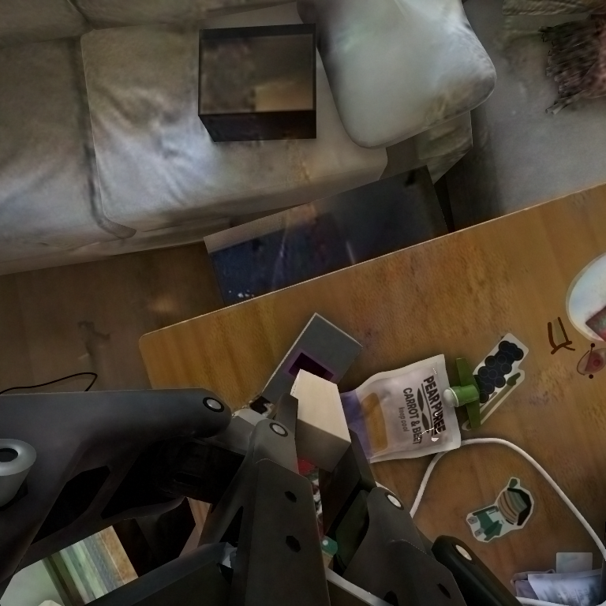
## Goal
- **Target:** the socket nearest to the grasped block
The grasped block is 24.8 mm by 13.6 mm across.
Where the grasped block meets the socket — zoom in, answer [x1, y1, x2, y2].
[250, 320, 400, 470]
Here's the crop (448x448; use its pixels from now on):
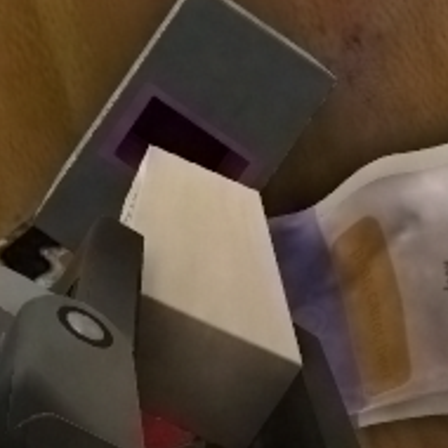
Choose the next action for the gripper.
Twist the grasped block 11 degrees clockwise, as seen from its tail end. Shift the grasped block 2.4 mm left. Then guide it straight in.
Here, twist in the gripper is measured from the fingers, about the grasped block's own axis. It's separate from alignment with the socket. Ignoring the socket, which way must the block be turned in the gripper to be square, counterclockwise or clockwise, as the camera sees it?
It must be turned clockwise in the gripper.
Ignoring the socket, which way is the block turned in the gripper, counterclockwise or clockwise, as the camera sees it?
It's turned counterclockwise in the gripper.
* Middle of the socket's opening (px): [181, 158]
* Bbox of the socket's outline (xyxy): [112, 95, 250, 221]
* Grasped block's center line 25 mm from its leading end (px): [191, 238]
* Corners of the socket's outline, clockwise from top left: [153, 95], [250, 162], [209, 221], [112, 154]
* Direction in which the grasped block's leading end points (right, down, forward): [0.04, -0.01, 1.00]
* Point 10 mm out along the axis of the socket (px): [180, 168]
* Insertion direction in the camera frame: [0.03, 0.00, 1.00]
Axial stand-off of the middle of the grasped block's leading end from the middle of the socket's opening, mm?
Hard to tell when looking along the axis: probably 15 to 39 mm. A look from the side would help.
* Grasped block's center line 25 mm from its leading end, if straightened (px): [192, 237]
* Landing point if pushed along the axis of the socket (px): [191, 157]
